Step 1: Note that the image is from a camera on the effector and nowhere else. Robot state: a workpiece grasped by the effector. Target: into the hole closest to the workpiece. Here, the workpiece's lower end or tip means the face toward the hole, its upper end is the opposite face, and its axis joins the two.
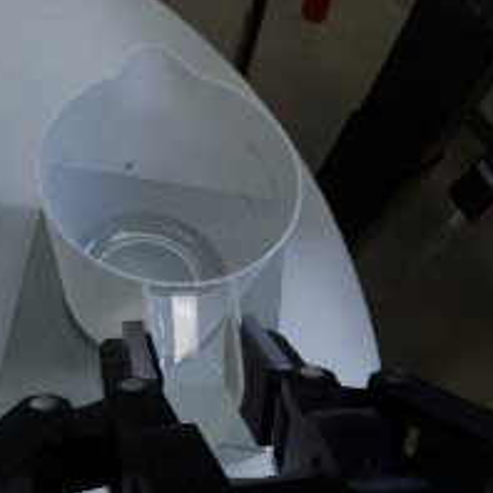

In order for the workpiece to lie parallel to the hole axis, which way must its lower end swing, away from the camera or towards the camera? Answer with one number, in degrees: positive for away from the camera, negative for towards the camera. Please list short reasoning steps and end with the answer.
If it were straight, the workpiece would be seen about 22° from end-on
It's seen about 26° from end-on
Its upper end leans 26 - 22 = 4° away from the camera, so its lower end points towards the camera
=> 4
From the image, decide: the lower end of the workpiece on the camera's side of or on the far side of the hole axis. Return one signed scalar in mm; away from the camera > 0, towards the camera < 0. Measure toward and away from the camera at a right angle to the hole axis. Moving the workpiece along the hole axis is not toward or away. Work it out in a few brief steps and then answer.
Lower end at [145, 287], hole at [146, 286]
Gap along the axis ≈ 8.4 mm
Pushed straight in, it lands at [143, 294]
Its miss has a component of 8.0 px towards the camera
Scale that way ≈ 2.14 px/mm
Offset = 8.0 / 2.14 = 3.7 mm
=> -3.7
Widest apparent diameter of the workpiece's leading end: 146 px
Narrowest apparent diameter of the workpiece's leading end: 131 px
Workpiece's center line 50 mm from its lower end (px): [158, 224]
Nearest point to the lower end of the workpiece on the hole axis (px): [147, 279]
